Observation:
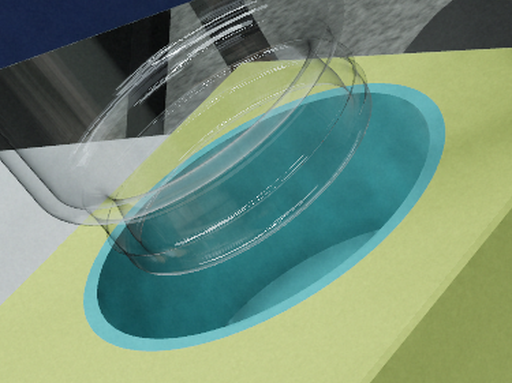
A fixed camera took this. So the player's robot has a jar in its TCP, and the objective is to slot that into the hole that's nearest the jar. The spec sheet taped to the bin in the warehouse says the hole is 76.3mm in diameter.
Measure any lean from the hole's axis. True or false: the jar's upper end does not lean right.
true

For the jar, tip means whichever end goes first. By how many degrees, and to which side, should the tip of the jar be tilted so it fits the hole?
4.9° to the left

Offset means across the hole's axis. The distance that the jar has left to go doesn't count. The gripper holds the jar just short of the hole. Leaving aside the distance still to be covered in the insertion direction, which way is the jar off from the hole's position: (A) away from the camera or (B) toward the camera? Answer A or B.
A
